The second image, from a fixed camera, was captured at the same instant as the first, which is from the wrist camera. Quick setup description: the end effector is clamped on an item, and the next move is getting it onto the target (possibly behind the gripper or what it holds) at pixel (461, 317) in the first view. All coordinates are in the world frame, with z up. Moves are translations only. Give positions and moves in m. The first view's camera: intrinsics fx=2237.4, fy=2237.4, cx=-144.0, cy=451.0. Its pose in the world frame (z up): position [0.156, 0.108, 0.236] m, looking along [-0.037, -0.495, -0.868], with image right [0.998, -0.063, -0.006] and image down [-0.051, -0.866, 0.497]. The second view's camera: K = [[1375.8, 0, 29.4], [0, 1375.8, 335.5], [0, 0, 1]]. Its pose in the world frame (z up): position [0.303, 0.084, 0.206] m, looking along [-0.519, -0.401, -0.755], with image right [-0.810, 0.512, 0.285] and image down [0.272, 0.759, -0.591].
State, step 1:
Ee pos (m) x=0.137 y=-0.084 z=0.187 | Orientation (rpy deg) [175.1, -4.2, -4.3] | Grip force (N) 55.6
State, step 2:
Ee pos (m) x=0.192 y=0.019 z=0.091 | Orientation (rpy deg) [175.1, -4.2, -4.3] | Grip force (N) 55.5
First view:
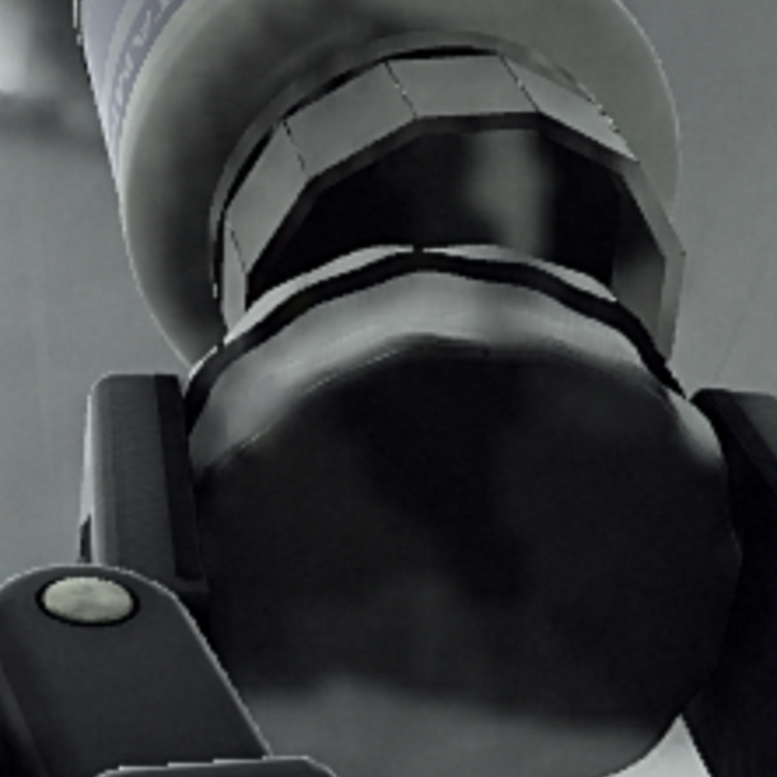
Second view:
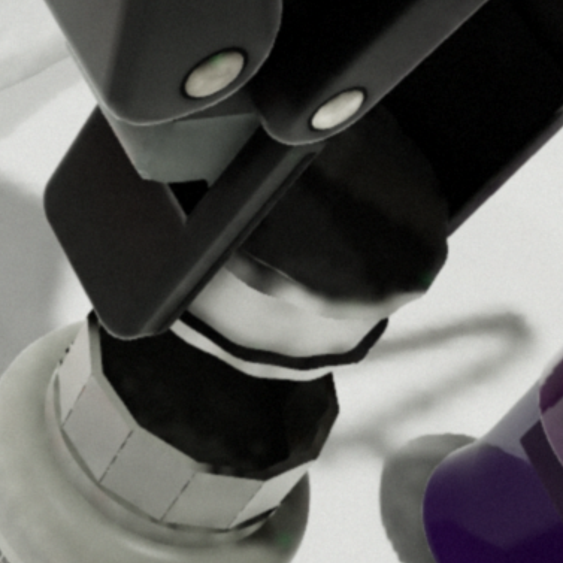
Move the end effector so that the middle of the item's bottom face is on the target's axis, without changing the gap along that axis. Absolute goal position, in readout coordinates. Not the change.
x=0.197 y=0.027 z=0.091

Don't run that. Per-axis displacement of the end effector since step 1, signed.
x=0.055 y=0.103 z=-0.096

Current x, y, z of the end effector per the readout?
x=0.192 y=0.019 z=0.091

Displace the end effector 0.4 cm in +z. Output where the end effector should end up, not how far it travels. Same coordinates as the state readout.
x=0.192 y=0.019 z=0.095
